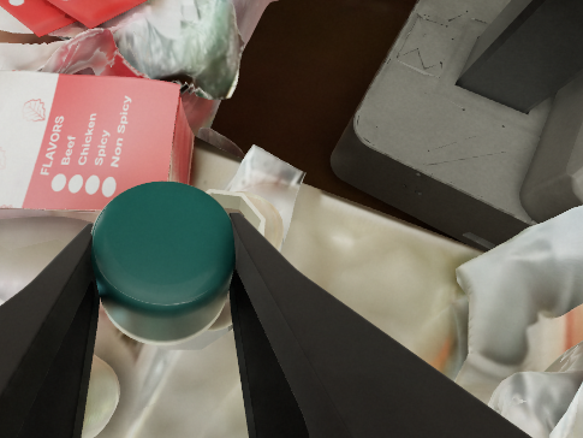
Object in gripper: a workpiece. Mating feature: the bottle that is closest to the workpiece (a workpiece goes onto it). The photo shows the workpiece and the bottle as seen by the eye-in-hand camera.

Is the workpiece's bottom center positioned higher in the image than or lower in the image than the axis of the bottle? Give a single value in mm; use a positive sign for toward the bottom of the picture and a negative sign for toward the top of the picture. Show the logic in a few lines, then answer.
Bottom at [163, 278], bottle at [221, 230]
Gap along the axis ≈ 22.3 mm
Pushed straight on, it lands at [172, 285]
Its miss has a component of 53.9 px toward the bottom of the picture
Scale that way ≈ 3.11 px/mm
Offset = 53.9 / 3.11 = 17.3 mm
Answer: +17.3
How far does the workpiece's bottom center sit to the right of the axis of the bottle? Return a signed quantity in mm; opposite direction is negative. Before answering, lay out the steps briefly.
Bottom at [163, 278], bottle at [221, 230]
Gap along the axis ≈ 22.3 mm
Pushed straight on, it lands at [172, 285]
Its miss has a component of 49.9 px left
Scale that way ≈ 3.03 px/mm
Offset = 49.9 / 3.03 = 16.5 mm
Answer: -16.5
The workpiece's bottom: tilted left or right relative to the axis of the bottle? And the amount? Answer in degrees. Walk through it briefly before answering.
Bottom at [163, 278]
20 mm back along its center line: [163, 239]
If it were straight, that would be at [152, 269]
The difference has a component of 10.4 px right
At about 4.17 px/mm, that's 10.4 / 4.17 = 2.5 mm
Its tail end leans asin(2.5 / 20) = 7° that way, so its bottom points left
Answer: Left, 7°
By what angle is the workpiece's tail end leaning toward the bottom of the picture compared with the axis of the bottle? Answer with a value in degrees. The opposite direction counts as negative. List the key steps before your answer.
Bottom at [163, 278]
20 mm back along its center line: [163, 239]
If it were straight, that would be at [152, 269]
The difference has a component of 30.3 px toward the top of the picture
At about 4.3 px/mm, that's 30.3 / 4.3 = 7.0 mm
Its tail end leans asin(7.0 / 20) = 20° that way, so its bottom points toward the bottom of the picture
Answer: -20
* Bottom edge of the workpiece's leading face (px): [163, 345]
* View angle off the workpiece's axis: 26°
